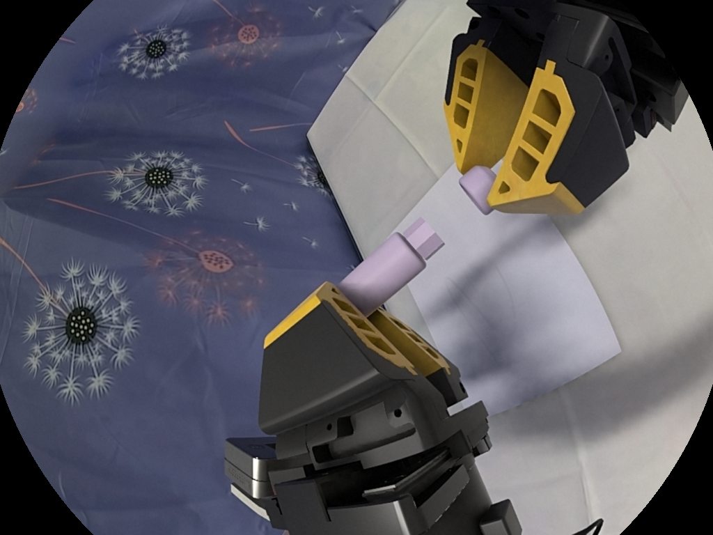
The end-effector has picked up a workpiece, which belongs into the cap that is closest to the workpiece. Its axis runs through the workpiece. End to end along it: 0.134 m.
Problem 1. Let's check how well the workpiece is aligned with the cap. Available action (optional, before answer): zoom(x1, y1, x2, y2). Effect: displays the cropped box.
zoom(320, 120, 540, 340)
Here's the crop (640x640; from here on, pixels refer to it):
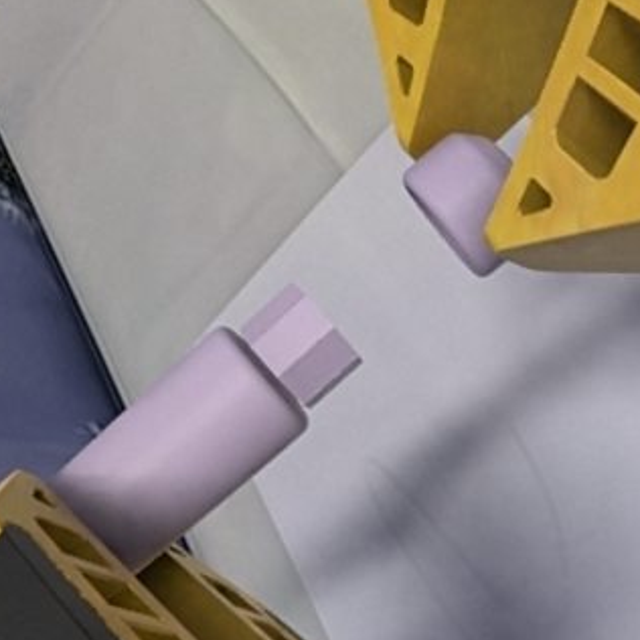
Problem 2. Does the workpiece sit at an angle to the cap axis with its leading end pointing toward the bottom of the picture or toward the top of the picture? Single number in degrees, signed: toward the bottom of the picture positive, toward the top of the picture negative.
-4
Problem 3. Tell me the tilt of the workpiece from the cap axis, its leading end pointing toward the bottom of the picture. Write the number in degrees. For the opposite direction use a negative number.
-4
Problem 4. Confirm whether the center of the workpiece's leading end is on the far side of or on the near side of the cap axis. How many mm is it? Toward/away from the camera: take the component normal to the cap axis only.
Can't tell exactly from this view: probably between 13.0 mm to the near side and 9.0 mm to the far side. I'd look again from closer, or from another side.
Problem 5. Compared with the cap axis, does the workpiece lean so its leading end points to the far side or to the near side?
Far side
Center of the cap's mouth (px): (440, 228)
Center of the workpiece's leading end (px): (328, 321)
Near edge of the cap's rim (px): (443, 226)
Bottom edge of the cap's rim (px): (475, 274)
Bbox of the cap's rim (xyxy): [404, 184, 475, 273]
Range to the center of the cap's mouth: 12.7 cm
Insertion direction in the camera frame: [0.69, -0.58, -0.43]
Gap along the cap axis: 23.3 mm
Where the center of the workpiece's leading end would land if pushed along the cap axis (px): (444, 227)
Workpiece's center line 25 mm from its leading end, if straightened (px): (209, 415)
